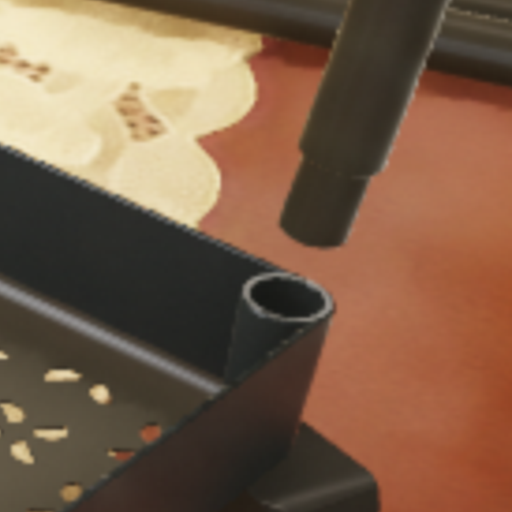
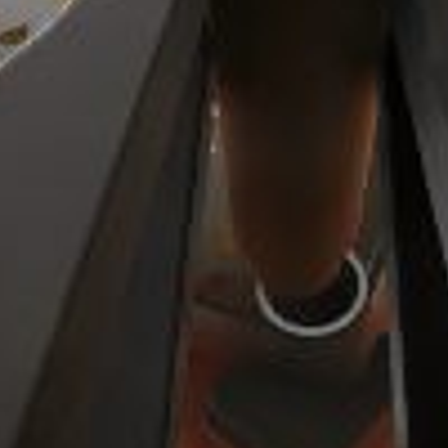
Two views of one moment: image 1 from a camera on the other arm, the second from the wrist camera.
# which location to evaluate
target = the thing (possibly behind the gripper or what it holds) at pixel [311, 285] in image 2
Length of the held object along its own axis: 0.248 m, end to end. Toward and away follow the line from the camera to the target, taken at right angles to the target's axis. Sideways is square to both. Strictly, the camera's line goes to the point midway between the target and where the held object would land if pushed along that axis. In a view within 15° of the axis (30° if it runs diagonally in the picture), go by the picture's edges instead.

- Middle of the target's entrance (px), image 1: [287, 297]
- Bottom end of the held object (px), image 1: [312, 232]
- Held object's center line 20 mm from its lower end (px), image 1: [345, 142]
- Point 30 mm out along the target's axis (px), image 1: [319, 167]
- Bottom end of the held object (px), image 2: [294, 255]
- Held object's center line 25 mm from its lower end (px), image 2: [294, 199]
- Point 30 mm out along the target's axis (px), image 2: [298, 208]
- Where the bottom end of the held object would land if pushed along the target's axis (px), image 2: [301, 294]
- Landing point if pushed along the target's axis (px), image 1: [294, 303]
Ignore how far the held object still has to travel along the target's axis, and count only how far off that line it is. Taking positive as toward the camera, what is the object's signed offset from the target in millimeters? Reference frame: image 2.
+1 mm
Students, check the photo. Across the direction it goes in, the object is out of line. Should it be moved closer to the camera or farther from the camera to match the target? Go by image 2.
Farther
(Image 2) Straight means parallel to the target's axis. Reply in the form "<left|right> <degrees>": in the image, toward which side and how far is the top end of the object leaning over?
right 3
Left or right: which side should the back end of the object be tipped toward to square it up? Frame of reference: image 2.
Left
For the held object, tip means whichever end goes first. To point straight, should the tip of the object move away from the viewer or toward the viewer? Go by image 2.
toward
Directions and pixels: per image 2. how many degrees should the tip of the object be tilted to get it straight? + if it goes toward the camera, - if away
+6°
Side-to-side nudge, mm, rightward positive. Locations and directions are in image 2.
2 mm
